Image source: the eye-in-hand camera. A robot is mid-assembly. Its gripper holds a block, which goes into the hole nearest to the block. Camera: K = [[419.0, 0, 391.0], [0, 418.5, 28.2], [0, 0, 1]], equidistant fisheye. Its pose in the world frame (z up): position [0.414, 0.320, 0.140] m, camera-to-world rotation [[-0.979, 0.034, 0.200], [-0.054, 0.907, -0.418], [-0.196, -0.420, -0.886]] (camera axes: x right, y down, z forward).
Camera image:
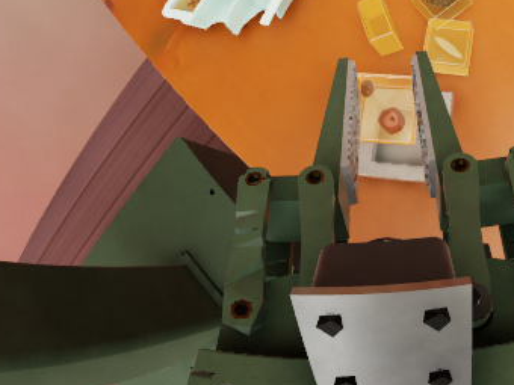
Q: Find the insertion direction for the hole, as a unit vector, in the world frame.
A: [0.00, 0.00, -1.00]

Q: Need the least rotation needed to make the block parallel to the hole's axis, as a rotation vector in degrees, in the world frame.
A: [1, 9, 0]

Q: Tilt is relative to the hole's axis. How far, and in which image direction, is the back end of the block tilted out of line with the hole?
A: 9.2° to the right

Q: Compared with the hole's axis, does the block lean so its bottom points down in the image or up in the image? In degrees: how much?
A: Up, 1.9°

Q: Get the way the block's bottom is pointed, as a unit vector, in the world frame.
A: [0.16, -0.03, -0.99]

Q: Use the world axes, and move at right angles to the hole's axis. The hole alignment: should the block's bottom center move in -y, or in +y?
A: +y

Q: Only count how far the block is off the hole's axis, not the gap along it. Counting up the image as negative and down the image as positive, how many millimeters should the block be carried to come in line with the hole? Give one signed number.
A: +4 mm

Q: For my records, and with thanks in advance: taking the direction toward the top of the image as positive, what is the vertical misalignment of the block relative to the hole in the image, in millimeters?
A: +4 mm

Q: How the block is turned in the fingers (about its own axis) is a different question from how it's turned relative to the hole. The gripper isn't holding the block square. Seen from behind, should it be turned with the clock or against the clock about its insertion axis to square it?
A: It should be turned against the clock.

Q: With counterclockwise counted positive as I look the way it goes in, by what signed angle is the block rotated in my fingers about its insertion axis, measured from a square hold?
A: -9.0°
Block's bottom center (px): (386, 114)
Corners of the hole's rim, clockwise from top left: (378, 105), (431, 108), (425, 166), (370, 161)
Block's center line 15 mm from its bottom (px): (385, 107)
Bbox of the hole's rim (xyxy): [370, 105, 431, 166]
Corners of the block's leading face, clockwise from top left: (361, 82), (417, 86), (413, 146), (355, 142)
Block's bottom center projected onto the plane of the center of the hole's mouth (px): (400, 129)
